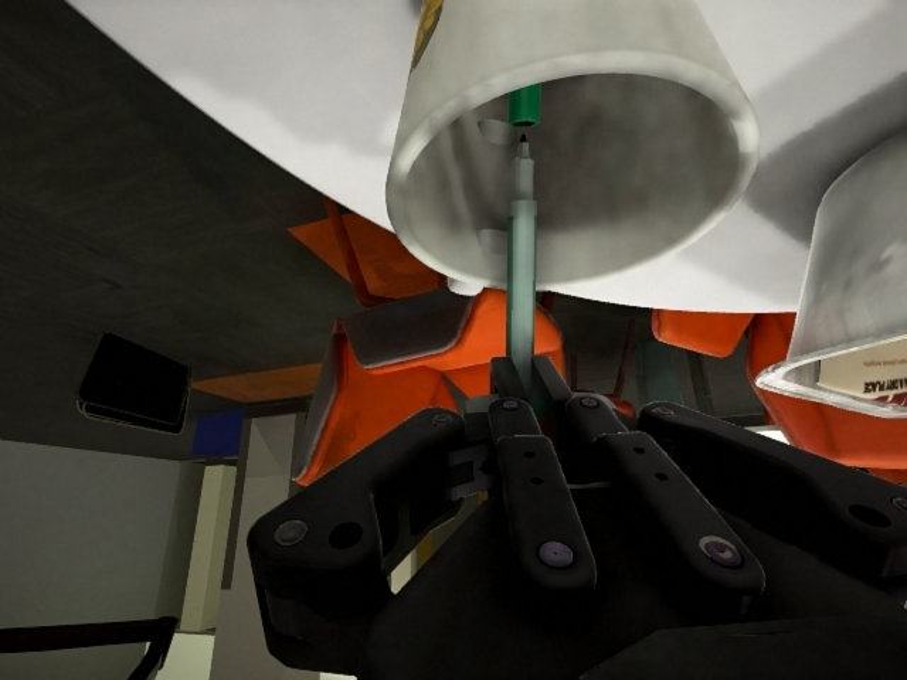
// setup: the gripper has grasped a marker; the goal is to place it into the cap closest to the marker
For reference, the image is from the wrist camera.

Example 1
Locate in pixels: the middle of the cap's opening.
(523, 123)

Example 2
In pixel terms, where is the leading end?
(523, 133)

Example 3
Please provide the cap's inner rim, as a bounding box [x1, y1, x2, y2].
[512, 121, 535, 126]

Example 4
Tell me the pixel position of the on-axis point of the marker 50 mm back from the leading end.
(521, 286)

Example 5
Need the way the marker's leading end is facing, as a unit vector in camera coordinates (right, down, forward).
[-0.01, -0.98, -0.20]

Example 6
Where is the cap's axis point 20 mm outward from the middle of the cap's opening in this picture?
(522, 188)

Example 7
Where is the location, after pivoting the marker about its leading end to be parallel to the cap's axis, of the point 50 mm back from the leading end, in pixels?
(519, 286)

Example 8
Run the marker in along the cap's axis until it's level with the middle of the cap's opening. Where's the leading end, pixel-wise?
(523, 125)

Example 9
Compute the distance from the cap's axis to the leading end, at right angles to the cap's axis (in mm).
1.7 mm
